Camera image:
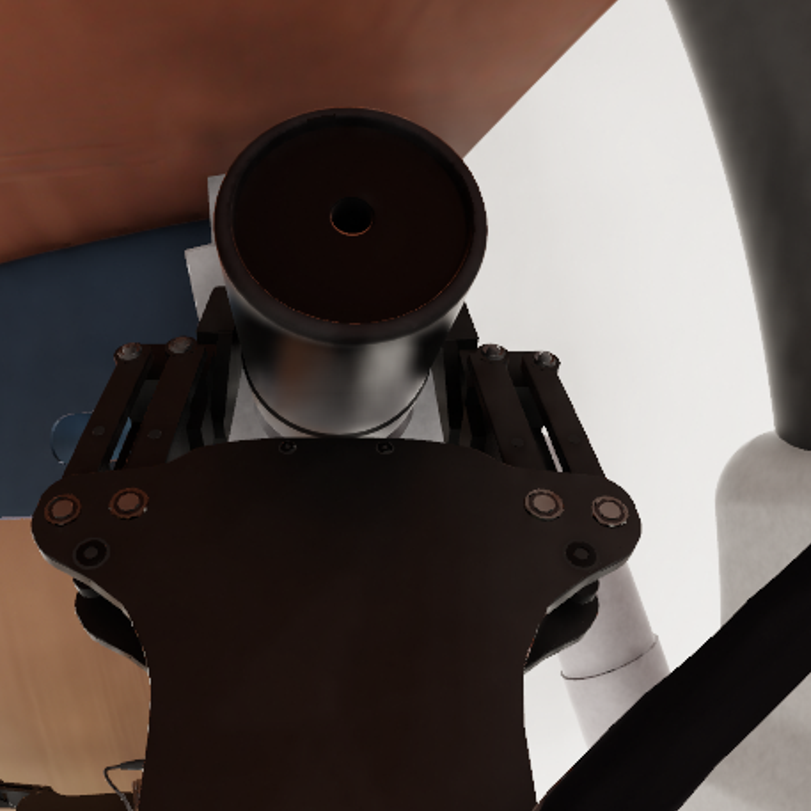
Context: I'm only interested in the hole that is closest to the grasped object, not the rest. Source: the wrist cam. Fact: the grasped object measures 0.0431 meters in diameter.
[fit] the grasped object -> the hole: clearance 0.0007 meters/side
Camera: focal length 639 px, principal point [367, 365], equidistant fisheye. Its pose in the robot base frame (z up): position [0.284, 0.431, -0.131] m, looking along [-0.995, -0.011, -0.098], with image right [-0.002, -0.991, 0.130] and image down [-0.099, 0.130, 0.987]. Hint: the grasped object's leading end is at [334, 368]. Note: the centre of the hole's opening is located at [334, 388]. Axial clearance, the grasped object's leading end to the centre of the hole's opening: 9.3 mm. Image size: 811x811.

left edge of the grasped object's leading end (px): [248, 367]
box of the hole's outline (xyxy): [251, 304, 417, 469]
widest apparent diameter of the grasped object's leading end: 172 px
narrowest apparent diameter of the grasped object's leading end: 163 px
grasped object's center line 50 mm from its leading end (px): [344, 283]
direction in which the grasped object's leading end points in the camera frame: [-0.08, 0.30, 0.95]
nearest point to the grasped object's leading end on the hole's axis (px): [333, 394]
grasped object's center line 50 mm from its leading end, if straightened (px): [327, 406]
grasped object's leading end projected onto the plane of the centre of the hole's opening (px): [335, 363]
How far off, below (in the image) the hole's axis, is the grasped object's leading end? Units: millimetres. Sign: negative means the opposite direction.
-6.7
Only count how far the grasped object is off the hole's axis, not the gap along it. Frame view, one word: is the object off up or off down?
up
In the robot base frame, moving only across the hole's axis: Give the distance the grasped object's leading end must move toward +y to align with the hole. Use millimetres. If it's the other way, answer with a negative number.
+1.3
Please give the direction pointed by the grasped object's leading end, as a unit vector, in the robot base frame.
[-0.97, 0.11, 0.20]
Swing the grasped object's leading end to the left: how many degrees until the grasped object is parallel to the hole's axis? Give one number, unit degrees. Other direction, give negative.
-3.2
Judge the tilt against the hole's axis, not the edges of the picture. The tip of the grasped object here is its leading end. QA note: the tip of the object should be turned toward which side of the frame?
Right
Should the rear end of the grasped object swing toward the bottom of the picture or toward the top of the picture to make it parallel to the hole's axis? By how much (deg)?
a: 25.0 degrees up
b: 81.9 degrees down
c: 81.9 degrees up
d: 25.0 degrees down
d
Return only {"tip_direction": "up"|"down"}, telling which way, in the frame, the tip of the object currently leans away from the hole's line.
{"tip_direction": "down"}
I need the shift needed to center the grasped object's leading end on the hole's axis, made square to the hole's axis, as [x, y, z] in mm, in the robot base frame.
[-1.5, 1.3, 6.4]
